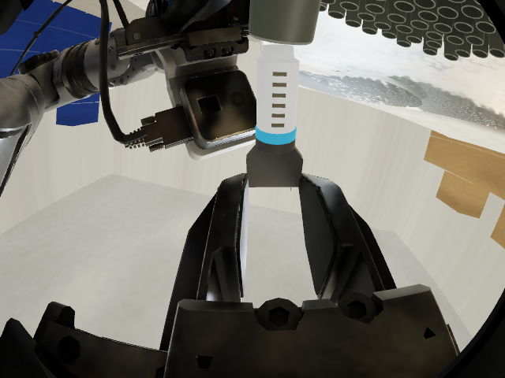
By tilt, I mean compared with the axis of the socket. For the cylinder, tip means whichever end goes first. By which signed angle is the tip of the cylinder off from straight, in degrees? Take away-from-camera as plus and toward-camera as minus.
+10°
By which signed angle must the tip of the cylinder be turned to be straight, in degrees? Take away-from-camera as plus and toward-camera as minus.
-10°
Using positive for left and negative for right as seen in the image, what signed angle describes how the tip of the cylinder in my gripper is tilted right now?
5°
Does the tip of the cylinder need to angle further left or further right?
Further right
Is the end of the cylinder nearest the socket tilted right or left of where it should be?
left
